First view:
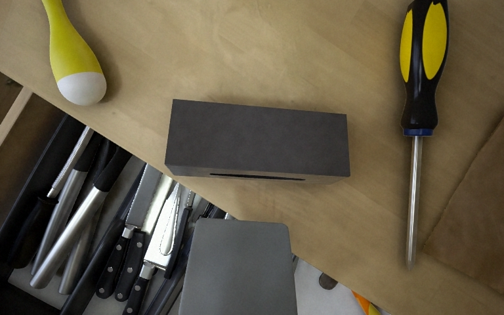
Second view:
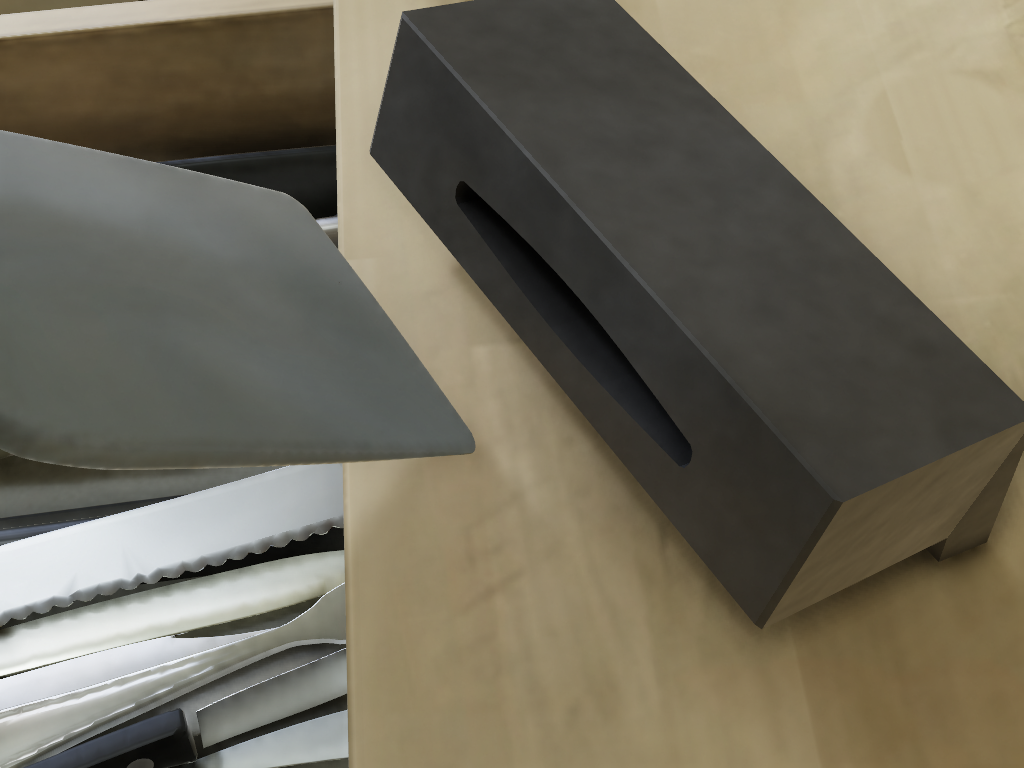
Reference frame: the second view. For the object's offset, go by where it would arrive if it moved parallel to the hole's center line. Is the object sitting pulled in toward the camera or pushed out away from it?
Pushed out away from the camera, 4.5 mm.
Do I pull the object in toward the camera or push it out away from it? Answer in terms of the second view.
Pull it in toward the camera, 4.5 mm.
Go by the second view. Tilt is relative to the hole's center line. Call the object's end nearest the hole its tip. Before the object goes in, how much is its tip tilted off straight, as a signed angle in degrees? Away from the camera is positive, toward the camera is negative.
+17.5°
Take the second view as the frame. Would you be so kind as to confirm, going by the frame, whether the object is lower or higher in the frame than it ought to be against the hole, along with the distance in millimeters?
Higher, 7.3 mm
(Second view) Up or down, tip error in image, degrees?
Down 14.5°
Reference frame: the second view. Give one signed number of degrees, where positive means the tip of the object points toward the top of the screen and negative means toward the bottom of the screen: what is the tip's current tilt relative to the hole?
-14.5
